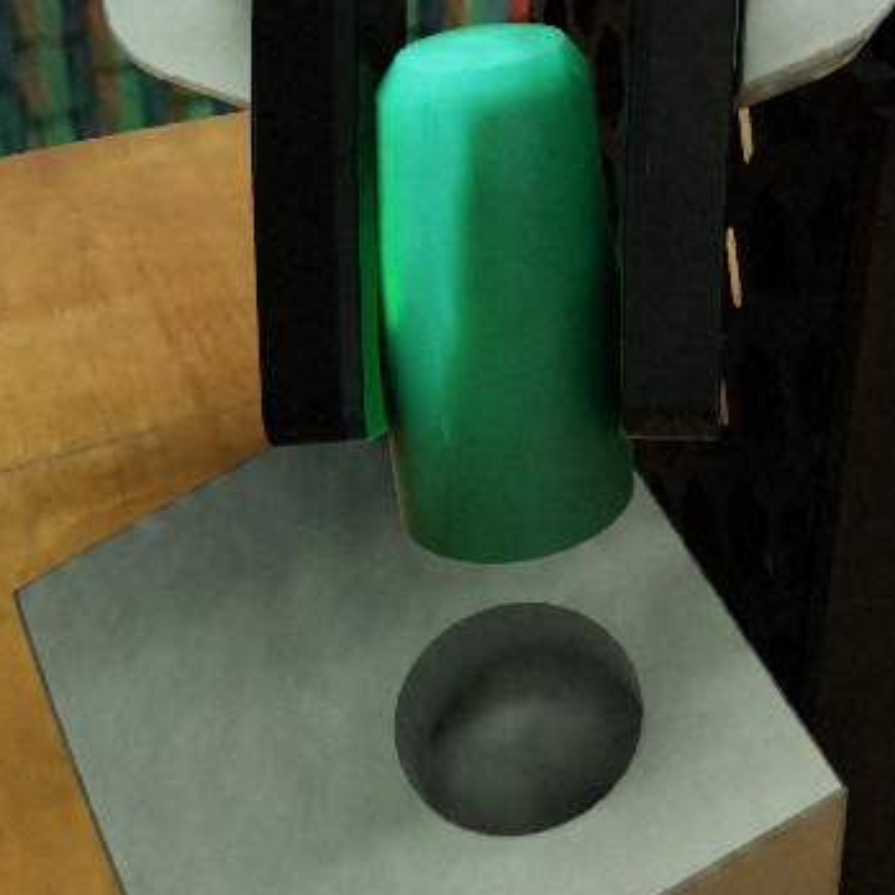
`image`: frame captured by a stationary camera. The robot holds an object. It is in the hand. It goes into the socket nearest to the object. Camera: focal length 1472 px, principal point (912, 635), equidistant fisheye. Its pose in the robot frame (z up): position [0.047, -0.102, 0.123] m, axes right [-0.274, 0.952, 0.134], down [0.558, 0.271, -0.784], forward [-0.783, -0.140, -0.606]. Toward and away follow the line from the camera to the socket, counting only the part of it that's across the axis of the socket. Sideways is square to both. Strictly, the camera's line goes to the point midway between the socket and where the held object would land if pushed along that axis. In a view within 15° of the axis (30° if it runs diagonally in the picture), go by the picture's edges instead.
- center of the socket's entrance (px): (516, 715)
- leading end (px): (517, 493)
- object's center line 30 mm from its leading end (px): (464, 108)
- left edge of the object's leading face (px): (402, 522)
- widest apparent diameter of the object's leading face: 236 px
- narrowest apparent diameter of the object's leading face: 127 px
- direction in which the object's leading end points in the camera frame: [-0.02, 0.78, 0.63]
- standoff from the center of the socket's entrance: 22.7 mm
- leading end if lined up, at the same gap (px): (463, 599)
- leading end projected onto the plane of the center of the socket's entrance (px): (560, 623)
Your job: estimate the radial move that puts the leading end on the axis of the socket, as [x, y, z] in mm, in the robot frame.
[8.3, -0.1, -4.3]
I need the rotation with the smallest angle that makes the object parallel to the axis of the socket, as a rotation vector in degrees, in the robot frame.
[-10, 24, 3]
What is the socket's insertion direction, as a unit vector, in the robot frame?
[-0.46, -0.08, -0.89]
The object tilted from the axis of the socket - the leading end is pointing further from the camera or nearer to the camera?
nearer
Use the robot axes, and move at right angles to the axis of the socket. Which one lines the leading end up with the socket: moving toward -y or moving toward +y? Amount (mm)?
-y, 0.1 mm
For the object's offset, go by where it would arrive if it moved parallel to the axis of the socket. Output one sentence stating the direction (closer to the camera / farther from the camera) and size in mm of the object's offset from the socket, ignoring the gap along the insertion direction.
The object is 6.7 mm farther from the camera.
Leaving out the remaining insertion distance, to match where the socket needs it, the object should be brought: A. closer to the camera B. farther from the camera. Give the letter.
A
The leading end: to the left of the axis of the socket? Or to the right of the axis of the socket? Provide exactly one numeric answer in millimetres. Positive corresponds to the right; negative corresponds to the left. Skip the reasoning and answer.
+6.5
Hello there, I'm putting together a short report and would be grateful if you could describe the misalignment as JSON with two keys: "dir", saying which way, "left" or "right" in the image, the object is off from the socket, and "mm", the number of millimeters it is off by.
{"dir": "right", "mm": 6.5}
